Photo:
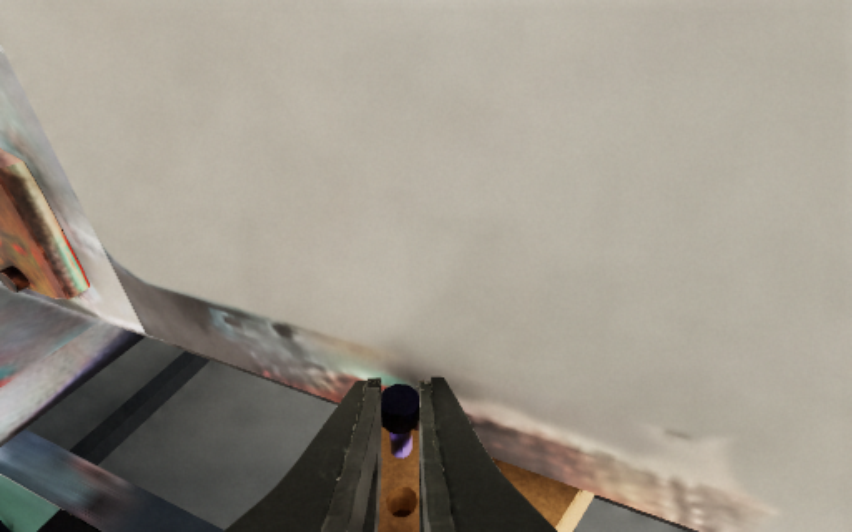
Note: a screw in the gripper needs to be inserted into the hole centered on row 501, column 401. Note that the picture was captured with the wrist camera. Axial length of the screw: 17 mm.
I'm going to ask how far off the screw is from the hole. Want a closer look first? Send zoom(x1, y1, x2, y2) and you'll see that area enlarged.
zoom(300, 362, 470, 532)
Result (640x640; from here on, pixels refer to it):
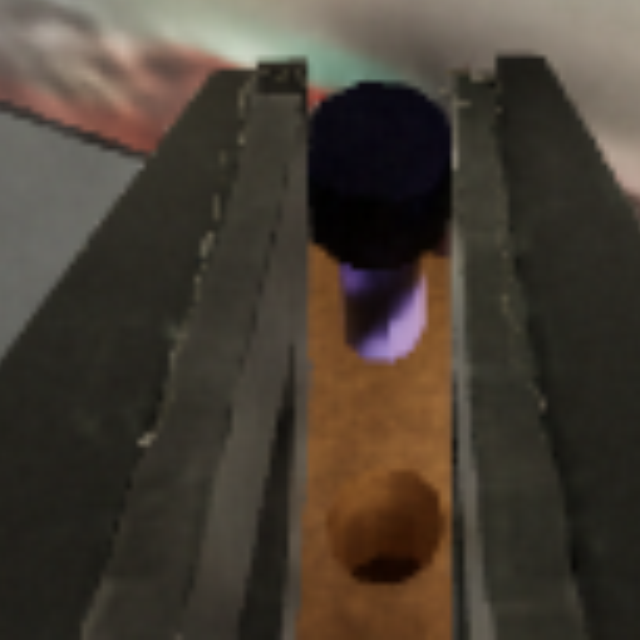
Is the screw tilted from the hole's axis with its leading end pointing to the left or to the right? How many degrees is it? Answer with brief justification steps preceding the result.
Leading end at (382, 328)
10 mm back along its center line: (379, 220)
If it were straight, that would be at (378, 223)
The difference has a component of 0.9 px to the right
At about 17.83 px/mm, that's 0.9 / 17.83 = 0.1 mm
Its back end leans asin(0.1 / 10) = 1° that way, so its leading end points to the left
=> left, 1°
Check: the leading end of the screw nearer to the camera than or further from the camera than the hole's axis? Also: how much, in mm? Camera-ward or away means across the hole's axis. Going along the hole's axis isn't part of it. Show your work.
Leading end at (382, 328), hole at (386, 524)
Gap along the axis ≈ 6.8 mm
Pushed straight in, it lands at (384, 393)
Its miss has a component of 130.6 px further from the camera
Scale that way ≈ 16.02 px/mm
Offset = 130.6 / 16.02 = 8.2 mm
=> further, 8.2 mm
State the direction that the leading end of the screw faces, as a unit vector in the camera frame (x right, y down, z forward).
[-0.01, 0.83, 0.56]
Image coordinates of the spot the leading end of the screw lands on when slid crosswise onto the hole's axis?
(383, 460)
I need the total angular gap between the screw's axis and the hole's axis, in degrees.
1°
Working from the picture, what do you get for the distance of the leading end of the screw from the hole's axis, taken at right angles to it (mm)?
8.2 mm
